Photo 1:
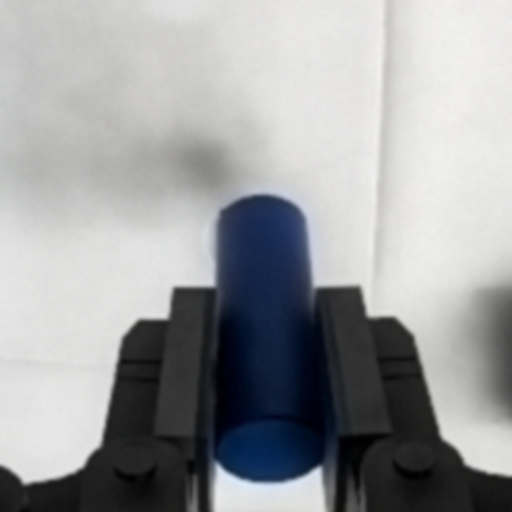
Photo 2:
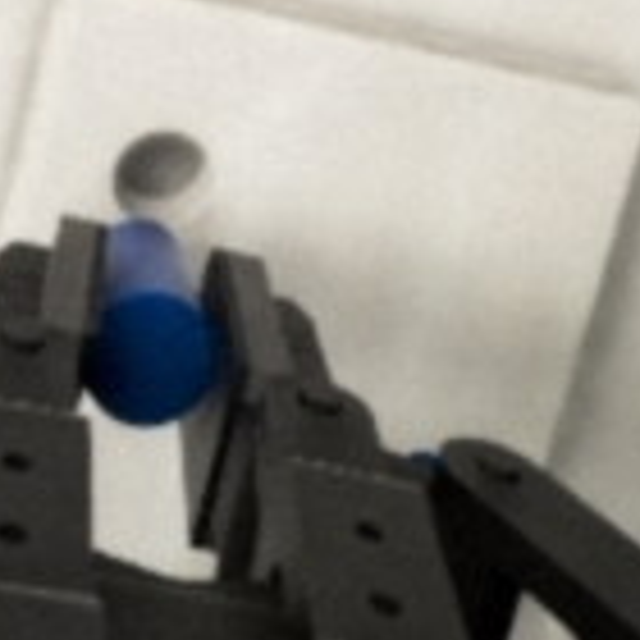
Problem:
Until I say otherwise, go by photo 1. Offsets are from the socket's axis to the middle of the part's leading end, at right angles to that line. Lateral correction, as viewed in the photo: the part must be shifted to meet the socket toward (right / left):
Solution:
Left

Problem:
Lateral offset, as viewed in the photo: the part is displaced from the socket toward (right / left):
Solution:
Right

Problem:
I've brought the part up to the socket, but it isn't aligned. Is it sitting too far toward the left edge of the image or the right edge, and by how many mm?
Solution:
The right edge, 2.0 mm

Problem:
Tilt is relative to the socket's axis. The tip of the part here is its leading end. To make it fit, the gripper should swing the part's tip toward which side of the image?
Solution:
Right

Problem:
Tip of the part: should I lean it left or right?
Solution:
Right.

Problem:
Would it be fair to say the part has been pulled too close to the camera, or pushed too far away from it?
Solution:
pulled

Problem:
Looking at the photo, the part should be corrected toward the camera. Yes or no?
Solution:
No

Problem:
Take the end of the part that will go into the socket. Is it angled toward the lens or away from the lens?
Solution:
Toward the lens

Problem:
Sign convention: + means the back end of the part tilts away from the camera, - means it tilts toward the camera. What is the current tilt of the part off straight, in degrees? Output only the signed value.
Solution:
+10

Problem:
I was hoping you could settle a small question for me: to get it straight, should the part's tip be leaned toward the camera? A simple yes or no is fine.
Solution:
No
